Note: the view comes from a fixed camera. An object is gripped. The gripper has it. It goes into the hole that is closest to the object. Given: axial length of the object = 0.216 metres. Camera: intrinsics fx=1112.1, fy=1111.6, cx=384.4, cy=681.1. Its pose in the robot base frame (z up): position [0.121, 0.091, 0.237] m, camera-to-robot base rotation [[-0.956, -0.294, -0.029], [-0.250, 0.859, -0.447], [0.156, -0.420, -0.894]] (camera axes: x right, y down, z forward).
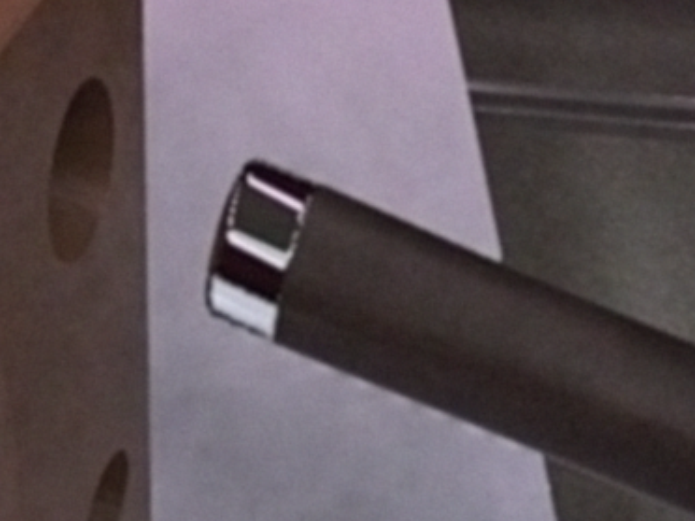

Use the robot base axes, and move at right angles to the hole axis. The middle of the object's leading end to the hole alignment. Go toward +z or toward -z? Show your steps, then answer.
Move toward the bottom of the picture ≈ -1.8 mm, along [0.00, 0.70, -0.72]
Move further from the camera ≈ -1.4 mm, along [0.00, -0.72, -0.70]
z: -1.8 × -0.72 + -1.4 × -0.7 = 2.3 mm
Final answer: +z
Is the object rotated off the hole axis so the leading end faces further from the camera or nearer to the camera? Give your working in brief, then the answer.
If it were straight, the object would be seen about 78° from end-on
It's seen about 81° from end-on
Its back end leans 81 - 78 = 3° further from the camera, so its leading end points nearer to the camera
Final answer: nearer
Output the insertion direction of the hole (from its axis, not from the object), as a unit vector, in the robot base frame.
[1.00, 0.00, 0.00]
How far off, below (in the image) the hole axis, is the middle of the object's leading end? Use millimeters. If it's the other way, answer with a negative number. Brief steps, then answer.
Leading end at [225, 235], hole at [82, 173]
Gap along the axis ≈ 17.3 mm
Pushed straight in, it lands at [83, 190]
Its miss has a component of 16.2 px toward the bottom of the picture
Scale that way ≈ 9.15 px/mm
Offset = 16.2 / 9.15 = 1.8 mm
Final answer: 1.8
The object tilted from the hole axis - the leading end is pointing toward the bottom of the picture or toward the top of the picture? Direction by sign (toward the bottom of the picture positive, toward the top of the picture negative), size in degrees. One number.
-3
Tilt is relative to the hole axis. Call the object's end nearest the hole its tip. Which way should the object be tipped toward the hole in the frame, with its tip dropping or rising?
dropping
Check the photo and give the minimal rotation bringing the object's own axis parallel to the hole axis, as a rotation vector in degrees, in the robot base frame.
[0, 4, 0]
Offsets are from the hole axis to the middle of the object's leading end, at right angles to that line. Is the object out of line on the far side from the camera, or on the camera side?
On the far side from the camera, 1.4 mm.
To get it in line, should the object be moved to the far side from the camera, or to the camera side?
To the camera side, 1.4 mm.
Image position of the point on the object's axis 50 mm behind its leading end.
[616, 386]
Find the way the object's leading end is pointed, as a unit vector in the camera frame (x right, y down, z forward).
[-0.94, -0.33, -0.10]
